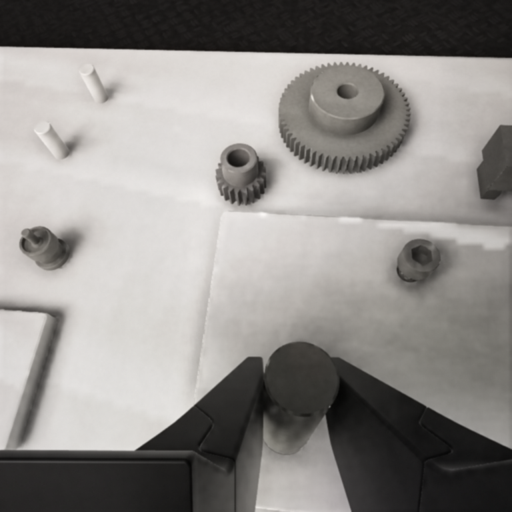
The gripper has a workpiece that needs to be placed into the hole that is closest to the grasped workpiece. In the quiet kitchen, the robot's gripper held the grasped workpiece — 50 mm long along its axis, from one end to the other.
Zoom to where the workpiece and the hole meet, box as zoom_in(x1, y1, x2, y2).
zoom_in(210, 360, 340, 490)
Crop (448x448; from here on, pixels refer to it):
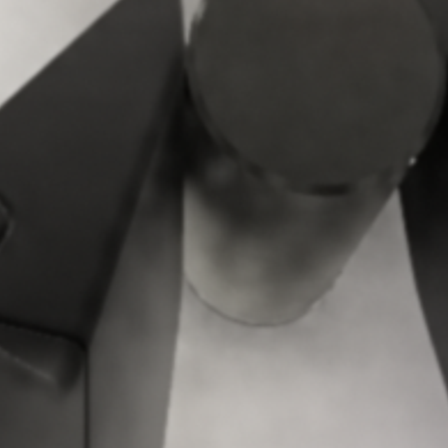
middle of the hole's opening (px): (260,226)
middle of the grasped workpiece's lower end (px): (259,225)
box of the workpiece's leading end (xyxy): [172, 135, 347, 321]
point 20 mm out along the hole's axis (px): (265,219)
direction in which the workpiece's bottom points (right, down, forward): [-0.01, 0.56, 0.83]
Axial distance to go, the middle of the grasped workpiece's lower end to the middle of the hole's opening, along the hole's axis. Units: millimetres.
Unclear from nearly end-on: about 1 to 16 mm. A side view would settle it.
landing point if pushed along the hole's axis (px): (258,227)
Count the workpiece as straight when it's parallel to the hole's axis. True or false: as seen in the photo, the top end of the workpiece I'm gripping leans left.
False
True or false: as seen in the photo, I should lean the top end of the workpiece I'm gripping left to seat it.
True
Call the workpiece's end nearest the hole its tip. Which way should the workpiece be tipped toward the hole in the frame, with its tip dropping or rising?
rising
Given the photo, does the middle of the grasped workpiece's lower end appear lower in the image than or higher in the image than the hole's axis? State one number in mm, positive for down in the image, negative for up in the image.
0.1
